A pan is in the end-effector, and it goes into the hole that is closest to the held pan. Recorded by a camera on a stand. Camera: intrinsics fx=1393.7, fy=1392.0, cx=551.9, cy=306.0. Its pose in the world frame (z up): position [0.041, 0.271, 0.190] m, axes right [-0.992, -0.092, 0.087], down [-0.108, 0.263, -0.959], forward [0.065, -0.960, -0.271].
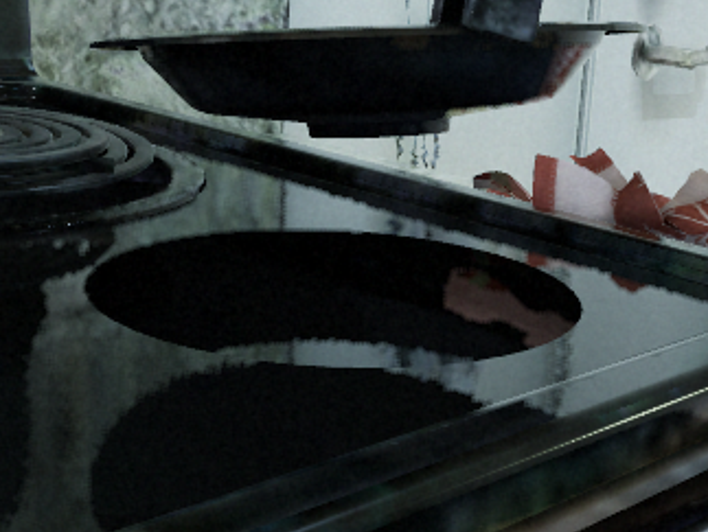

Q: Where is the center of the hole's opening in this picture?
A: [340, 289]
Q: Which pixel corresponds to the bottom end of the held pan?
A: [380, 133]
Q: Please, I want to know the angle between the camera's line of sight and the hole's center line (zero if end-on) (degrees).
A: 74°
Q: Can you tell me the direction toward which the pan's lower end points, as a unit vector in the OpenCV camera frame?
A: [0.03, 0.98, 0.18]
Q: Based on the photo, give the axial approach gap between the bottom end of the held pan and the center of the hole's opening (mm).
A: 55 mm
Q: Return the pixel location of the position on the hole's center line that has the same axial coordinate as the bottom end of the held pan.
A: [347, 135]
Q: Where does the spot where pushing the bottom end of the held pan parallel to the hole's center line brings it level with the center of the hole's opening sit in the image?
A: [372, 284]
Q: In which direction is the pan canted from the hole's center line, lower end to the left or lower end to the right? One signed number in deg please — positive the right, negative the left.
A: 6
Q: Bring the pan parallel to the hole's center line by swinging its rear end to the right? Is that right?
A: yes
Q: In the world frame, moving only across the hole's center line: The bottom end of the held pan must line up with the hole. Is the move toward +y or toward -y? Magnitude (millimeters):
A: Unclear from this view: somewhere between 6 mm +y and 16 mm +y. I'd look again from closer, or from another side.
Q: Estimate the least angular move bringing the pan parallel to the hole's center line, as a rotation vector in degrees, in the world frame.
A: [-5, -7, 0]
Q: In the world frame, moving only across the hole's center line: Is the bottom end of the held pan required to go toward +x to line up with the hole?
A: yes
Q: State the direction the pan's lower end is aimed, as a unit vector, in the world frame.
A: [-0.13, 0.08, -0.99]
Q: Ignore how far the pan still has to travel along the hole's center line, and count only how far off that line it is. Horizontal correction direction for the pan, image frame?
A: left
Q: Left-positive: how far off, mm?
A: -11 mm
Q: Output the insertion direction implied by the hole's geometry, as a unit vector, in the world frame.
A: [0.00, 0.00, -1.00]
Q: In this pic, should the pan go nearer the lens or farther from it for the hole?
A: Nearer
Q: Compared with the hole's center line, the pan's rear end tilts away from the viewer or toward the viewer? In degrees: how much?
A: away, 6°
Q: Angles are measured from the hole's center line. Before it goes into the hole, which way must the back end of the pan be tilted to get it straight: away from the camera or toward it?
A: The back end must be tilted 6° toward the camera.
